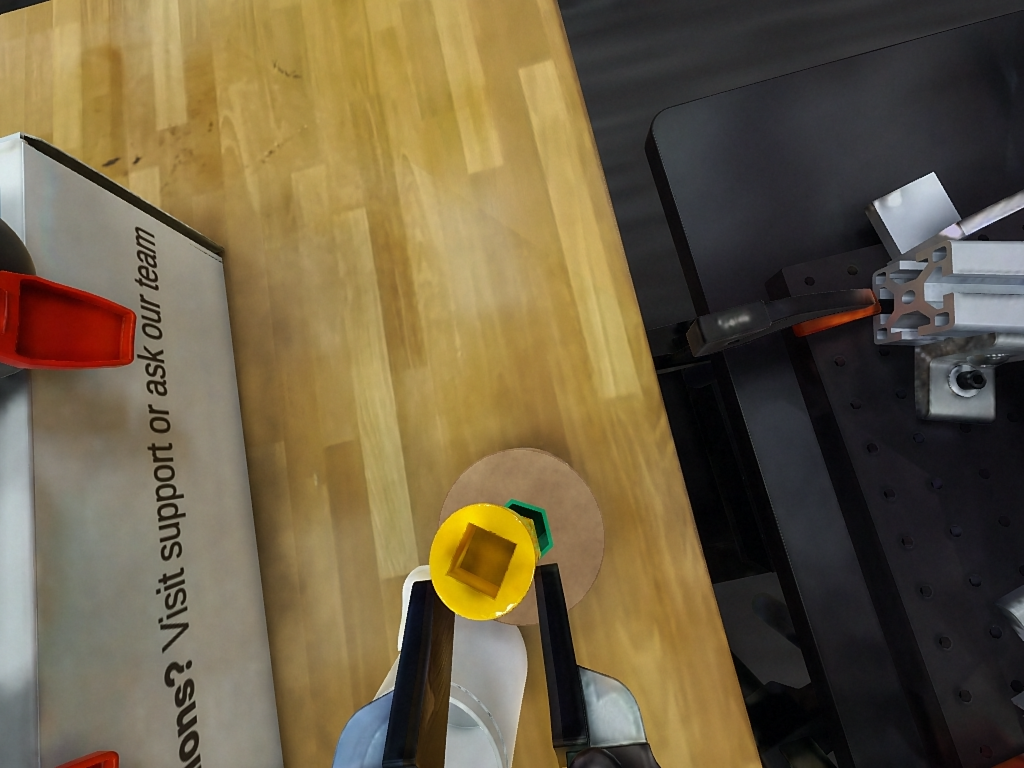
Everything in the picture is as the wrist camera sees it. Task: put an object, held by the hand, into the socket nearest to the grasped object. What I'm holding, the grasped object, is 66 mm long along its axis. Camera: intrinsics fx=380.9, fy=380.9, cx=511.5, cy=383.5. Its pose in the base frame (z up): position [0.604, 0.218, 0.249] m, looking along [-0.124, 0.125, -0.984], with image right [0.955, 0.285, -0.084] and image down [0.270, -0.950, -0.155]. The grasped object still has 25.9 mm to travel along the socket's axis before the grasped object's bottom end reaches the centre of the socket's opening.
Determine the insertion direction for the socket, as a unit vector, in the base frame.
[0.00, 0.00, -1.00]

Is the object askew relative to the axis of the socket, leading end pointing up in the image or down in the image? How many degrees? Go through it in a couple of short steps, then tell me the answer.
Leading end at [508, 544]
50 mm back along its center line: [491, 554]
If it were straight, that would be at [493, 587]
The difference has a component of 31.4 px up in the image
At about 3.52 px/mm, that's 31.4 / 3.52 = 8.9 mm
Its back end leans asin(8.9 / 50) = 10° that way, so its leading end points down in the image
So: down, 10°

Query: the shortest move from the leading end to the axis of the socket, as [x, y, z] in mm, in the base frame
[3.4, -0.9, 0.0]

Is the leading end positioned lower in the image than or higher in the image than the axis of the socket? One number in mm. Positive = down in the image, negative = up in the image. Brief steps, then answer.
Leading end at [508, 544], socket at [519, 534]
Gap along the axis ≈ 25.9 mm
Pushed straight in, it lands at [513, 530]
Its miss has a component of 3.8 px up in the image
Scale that way ≈ 2.12 px/mm
Offset = 3.8 / 2.12 = 1.8 mm
So: -1.8

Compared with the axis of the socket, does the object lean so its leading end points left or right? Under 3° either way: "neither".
neither

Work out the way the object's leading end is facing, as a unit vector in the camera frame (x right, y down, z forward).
[0.10, 0.33, 0.94]
